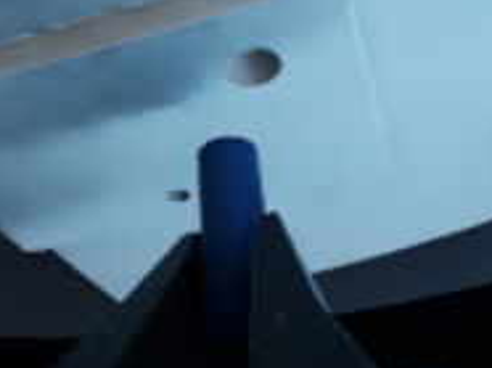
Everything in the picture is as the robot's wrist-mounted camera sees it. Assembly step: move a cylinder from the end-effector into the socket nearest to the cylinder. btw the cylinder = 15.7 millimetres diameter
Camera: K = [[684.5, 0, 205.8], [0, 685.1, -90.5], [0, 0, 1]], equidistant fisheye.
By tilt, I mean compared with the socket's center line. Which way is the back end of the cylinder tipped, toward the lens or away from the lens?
Toward the lens
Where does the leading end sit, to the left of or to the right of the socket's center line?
left
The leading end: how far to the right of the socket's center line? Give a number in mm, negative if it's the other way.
-10
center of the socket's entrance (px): [252, 68]
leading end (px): [227, 153]
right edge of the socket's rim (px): [281, 63]
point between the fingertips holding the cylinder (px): [241, 230]
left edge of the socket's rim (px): [222, 73]
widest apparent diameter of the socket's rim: 60 px
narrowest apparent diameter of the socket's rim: 38 px
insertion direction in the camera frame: [-0.08, -0.59, 0.80]
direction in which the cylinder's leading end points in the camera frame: [-0.05, -0.53, 0.85]
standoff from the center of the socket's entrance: 26 mm
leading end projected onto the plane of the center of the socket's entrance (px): [217, 76]
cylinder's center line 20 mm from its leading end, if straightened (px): [235, 221]
